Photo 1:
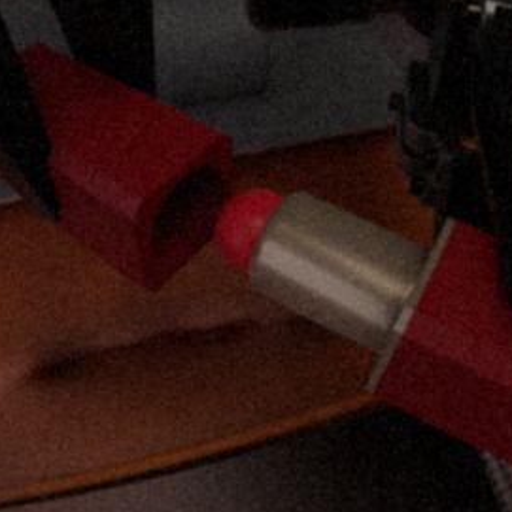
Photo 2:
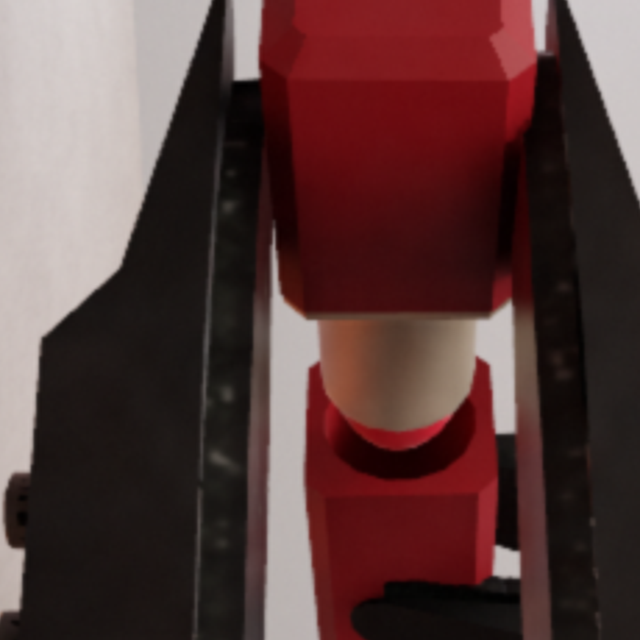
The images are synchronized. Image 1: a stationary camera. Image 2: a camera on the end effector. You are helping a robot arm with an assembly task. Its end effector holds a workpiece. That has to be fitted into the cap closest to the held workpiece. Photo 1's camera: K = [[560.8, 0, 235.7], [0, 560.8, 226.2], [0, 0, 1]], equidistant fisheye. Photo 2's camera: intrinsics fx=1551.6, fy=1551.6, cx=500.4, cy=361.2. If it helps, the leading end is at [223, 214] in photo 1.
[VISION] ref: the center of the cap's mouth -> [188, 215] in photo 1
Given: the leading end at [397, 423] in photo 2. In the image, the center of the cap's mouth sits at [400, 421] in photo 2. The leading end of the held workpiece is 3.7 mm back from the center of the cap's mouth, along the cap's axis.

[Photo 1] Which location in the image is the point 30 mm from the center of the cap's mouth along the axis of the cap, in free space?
[366, 325]
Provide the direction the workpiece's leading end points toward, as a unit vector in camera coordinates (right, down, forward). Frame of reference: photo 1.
[-0.84, -0.41, 0.35]
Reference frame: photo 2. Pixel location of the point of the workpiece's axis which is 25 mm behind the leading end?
[397, 267]
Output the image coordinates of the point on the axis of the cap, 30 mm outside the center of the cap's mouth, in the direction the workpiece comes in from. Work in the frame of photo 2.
[395, 215]
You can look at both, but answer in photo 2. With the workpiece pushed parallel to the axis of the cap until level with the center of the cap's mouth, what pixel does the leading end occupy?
[398, 446]
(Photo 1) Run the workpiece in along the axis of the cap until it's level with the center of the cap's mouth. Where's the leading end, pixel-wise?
[204, 202]
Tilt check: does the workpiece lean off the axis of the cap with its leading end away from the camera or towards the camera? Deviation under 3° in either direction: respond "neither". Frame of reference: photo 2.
away
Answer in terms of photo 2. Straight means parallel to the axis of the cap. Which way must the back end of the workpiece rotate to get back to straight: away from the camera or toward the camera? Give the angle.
Away from the camera, 5.0°
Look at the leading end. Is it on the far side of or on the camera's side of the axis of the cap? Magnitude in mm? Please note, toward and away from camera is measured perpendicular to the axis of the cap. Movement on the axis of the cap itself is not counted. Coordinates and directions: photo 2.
3.6 mm to the camera's side
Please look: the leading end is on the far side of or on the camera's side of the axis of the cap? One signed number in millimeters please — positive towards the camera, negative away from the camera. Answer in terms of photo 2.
3.6
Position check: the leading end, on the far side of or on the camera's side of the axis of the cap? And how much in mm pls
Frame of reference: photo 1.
2.2 mm to the far side
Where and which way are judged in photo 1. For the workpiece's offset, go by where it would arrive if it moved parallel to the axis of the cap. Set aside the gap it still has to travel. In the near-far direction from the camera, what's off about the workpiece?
It's too far from the camera.
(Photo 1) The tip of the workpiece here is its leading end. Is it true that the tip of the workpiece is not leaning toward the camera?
No
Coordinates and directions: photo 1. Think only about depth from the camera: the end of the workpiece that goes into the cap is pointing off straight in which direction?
Toward the camera
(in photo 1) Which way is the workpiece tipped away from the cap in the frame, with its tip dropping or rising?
dropping
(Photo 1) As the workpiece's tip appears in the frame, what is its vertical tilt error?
Tip tilted down
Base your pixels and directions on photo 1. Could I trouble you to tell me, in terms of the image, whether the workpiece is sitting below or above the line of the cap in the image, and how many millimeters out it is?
Above, 2.8 mm
